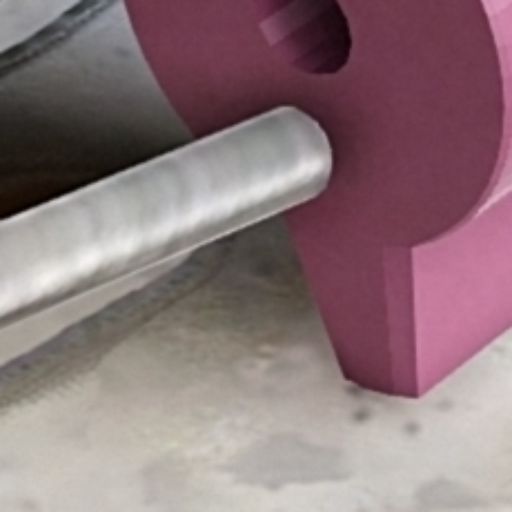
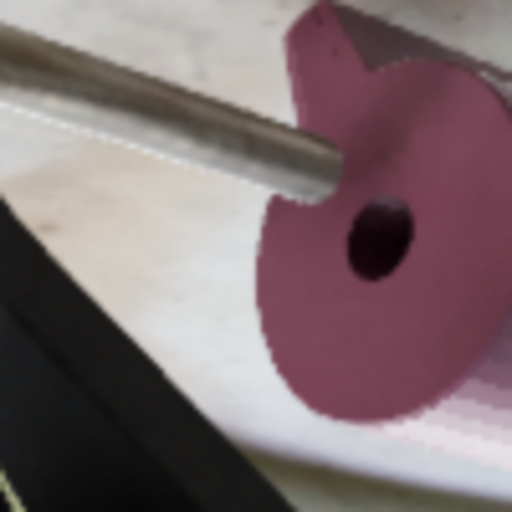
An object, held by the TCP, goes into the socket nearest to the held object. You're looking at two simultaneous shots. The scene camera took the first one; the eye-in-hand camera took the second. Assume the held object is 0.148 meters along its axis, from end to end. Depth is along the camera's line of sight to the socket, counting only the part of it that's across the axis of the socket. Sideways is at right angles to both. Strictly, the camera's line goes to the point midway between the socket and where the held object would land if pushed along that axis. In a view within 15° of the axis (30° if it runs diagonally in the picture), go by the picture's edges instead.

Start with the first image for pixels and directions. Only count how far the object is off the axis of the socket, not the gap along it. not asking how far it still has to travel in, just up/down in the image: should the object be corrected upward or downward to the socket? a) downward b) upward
b

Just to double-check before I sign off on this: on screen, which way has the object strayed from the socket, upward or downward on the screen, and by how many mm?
Downward, 8 mm

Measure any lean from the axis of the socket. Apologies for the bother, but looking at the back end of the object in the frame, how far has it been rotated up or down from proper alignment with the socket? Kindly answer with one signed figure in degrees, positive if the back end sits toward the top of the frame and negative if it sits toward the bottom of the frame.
+10.5°

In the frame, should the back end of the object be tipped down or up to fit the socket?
down

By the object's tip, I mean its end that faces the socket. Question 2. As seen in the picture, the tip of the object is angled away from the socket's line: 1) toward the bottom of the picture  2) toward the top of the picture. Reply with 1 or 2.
1

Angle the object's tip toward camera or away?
away
